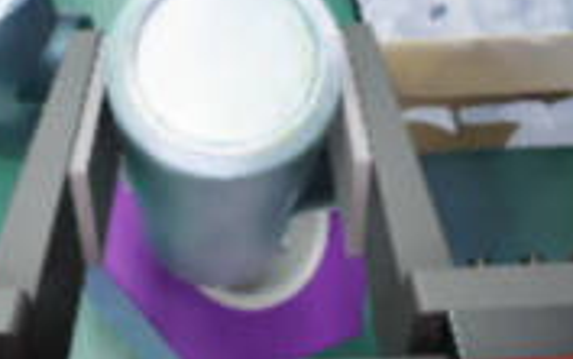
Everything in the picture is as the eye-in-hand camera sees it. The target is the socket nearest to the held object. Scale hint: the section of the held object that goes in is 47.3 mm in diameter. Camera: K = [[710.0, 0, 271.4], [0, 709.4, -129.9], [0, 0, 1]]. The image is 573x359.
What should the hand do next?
Swing the held object's rear end 14° right and 4° down in the image, pivoting on its leading end. Shift the held object 14 mm right. Then guide it straight in.
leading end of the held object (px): (216, 203)
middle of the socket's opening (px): (250, 210)
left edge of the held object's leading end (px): (141, 203)
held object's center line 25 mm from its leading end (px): (218, 179)
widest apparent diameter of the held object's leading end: 161 px
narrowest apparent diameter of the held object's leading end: 149 px
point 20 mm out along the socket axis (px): (269, 199)
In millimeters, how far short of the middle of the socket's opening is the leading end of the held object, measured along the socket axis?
Unclear from this far: probably 5 to 32 mm. A closer look would settle it.
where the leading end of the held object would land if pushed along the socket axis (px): (208, 208)
